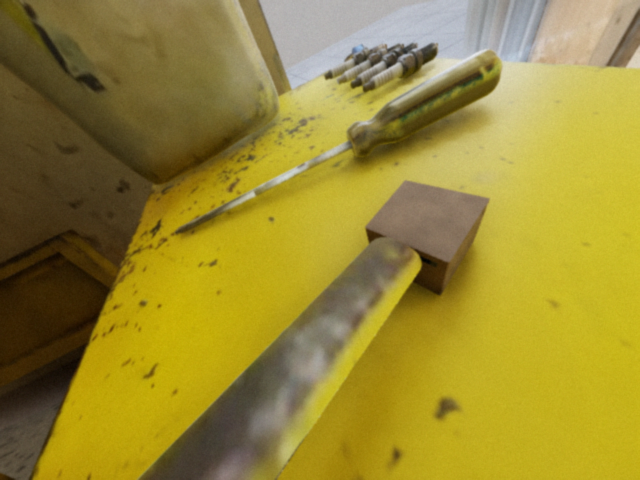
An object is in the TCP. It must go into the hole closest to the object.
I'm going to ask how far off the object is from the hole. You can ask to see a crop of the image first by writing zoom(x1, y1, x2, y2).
zoom(290, 170, 510, 390)
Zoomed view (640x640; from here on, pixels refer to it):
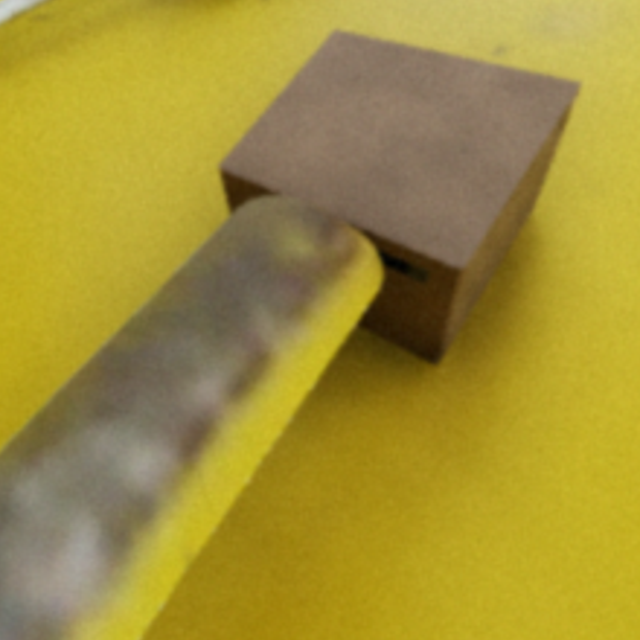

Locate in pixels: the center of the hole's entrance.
x=335, y=237

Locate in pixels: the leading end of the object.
x=329, y=218

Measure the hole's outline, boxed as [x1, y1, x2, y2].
[272, 204, 409, 275]

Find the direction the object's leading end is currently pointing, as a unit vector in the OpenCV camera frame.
[0.67, -0.54, 0.50]

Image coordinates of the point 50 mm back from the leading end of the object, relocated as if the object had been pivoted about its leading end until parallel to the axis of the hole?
x=40, y=604

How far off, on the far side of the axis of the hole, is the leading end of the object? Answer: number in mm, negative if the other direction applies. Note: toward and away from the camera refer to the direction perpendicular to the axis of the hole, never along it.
-6.9

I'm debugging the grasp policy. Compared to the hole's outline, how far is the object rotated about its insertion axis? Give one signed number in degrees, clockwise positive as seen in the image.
11°

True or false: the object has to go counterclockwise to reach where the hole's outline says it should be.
True.

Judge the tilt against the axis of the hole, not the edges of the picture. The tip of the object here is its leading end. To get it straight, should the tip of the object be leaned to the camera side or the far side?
Lean it 15° to the camera side.

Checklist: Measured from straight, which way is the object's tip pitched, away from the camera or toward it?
The tip is pitched 15° away from the camera.

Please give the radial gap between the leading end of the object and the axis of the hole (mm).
7.1 mm
